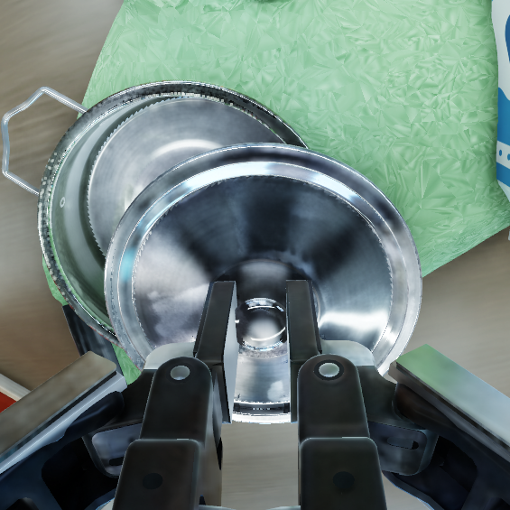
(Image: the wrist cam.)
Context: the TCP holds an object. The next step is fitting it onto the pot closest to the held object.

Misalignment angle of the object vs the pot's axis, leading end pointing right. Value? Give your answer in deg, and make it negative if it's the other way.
0
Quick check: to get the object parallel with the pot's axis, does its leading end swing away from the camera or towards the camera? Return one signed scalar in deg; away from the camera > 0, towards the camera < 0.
-1
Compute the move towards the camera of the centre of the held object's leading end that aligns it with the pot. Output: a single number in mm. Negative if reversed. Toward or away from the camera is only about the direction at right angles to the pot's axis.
+9.9
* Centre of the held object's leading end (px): [262, 305]
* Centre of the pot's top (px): [177, 242]
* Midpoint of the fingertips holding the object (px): [261, 306]
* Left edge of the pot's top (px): [35, 205]
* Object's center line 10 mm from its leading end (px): [261, 322]
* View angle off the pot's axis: 26°
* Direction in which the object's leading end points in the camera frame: [-0.02, -0.49, 0.87]
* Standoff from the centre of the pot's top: 6.6 mm
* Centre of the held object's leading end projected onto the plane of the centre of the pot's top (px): [262, 294]
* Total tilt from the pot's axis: 1°
